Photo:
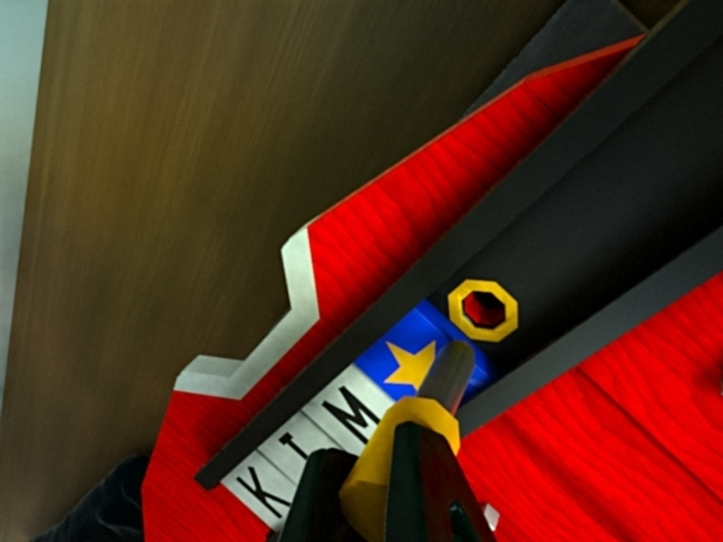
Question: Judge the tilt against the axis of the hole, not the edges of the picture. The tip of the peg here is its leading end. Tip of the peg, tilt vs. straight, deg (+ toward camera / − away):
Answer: -2°

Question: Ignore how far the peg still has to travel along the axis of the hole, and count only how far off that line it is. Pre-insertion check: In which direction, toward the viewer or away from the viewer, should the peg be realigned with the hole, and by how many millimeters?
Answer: Toward the viewer, 7 mm

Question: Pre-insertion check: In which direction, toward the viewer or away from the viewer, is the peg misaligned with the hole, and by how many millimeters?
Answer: Away from the viewer, 7 mm

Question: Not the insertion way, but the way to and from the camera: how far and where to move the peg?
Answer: 7 mm closer to the camera
